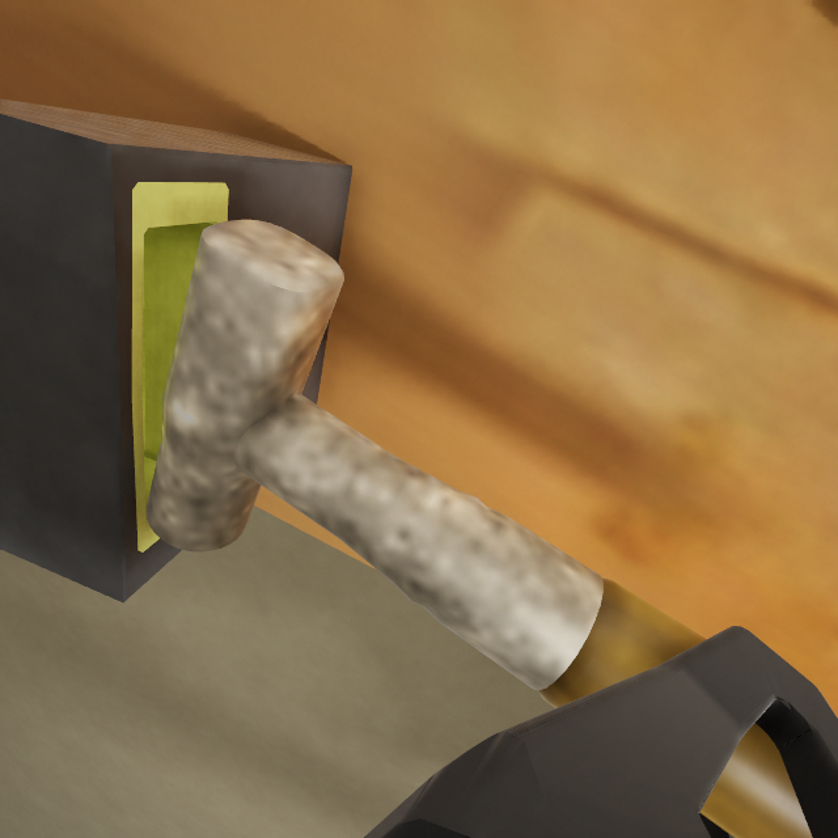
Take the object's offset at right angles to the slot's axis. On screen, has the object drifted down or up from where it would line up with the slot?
Up
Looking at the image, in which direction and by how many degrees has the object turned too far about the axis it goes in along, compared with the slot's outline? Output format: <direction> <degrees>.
counterclockwise 3
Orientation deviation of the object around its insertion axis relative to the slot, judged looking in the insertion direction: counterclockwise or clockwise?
counterclockwise
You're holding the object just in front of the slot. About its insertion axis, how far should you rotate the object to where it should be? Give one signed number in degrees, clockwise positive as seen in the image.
+3°
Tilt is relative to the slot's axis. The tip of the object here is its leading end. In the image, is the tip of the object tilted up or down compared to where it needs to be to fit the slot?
up
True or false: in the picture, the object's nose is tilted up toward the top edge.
True
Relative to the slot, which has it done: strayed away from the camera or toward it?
toward
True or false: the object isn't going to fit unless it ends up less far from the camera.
False
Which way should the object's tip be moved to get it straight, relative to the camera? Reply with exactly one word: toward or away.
away
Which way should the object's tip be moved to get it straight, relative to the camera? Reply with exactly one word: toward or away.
away
